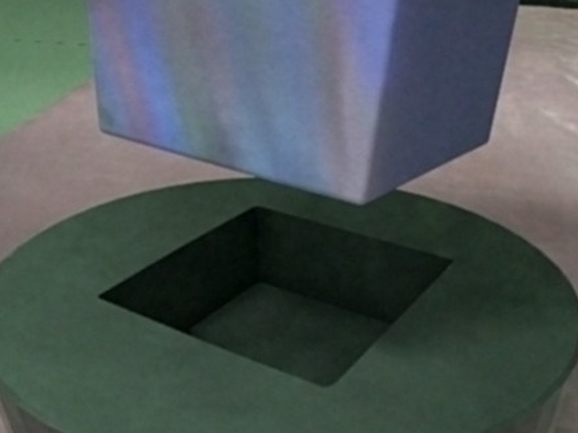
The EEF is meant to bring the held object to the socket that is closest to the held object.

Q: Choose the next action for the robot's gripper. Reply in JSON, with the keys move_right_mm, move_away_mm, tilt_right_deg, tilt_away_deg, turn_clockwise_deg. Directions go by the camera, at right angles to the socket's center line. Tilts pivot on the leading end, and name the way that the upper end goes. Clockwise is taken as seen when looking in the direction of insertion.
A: {"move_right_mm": -5.8, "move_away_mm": 0.1, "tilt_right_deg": -3, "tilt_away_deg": -4, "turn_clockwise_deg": 0}
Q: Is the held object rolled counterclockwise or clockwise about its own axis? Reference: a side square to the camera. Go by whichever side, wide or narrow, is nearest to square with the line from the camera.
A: Clockwise
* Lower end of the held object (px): (308, 140)
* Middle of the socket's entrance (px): (285, 279)
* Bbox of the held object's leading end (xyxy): [84, 97, 498, 208]
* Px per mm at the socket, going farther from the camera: 1.7
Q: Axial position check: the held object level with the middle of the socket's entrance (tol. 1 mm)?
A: No
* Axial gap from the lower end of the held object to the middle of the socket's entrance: 35 mm
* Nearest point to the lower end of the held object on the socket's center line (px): (283, 139)
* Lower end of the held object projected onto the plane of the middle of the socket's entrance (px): (306, 279)
